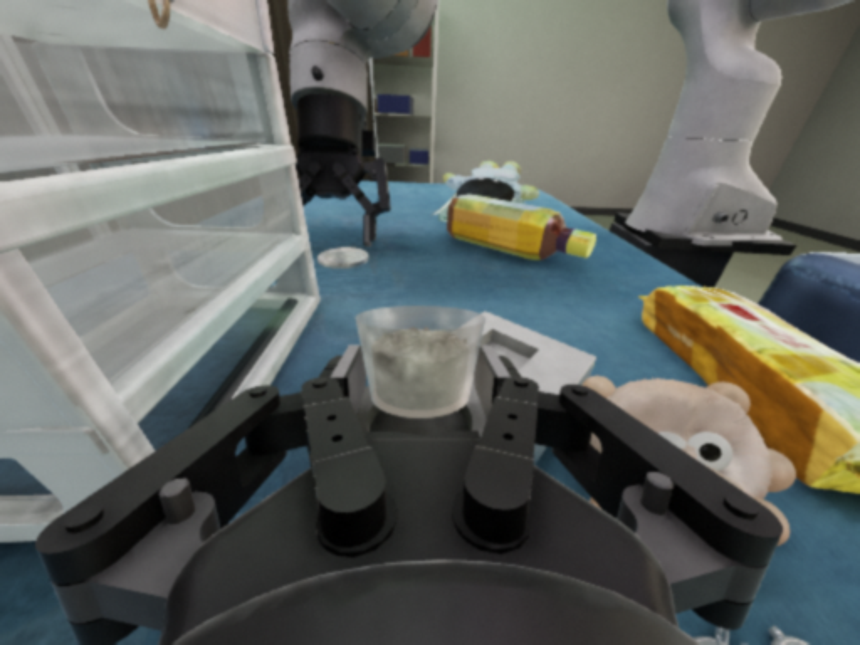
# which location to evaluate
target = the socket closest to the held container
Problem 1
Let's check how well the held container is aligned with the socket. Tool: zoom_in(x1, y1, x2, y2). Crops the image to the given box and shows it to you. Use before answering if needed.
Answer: zoom_in(300, 270, 560, 530)
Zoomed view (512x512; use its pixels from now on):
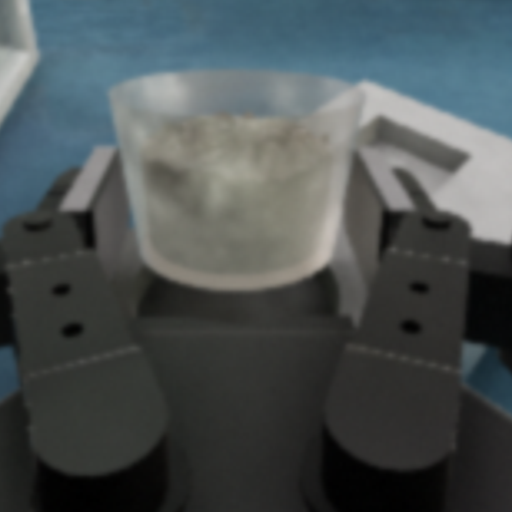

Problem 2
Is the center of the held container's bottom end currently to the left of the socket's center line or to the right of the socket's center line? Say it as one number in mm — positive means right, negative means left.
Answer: -0.2

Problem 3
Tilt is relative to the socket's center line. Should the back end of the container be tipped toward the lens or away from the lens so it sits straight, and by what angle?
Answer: Toward the lens, 20°

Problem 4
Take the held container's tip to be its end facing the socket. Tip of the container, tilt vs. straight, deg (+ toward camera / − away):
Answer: 20°

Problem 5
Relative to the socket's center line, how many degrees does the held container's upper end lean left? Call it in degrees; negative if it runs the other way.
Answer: 1

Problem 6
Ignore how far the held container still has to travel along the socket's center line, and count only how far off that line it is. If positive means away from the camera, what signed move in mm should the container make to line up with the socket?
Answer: -6.2 mm

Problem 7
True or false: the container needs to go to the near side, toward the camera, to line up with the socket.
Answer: True
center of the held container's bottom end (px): (236, 247)
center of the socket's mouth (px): (236, 290)
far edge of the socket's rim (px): (238, 220)
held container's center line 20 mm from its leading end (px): (237, 171)
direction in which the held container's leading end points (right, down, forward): [-0.01, 0.98, 0.21]
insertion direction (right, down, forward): [-0.03, 0.85, 0.52]
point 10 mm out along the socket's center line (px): (237, 260)
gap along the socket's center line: 8.3 mm
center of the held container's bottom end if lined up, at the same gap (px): (237, 266)
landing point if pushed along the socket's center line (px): (236, 271)
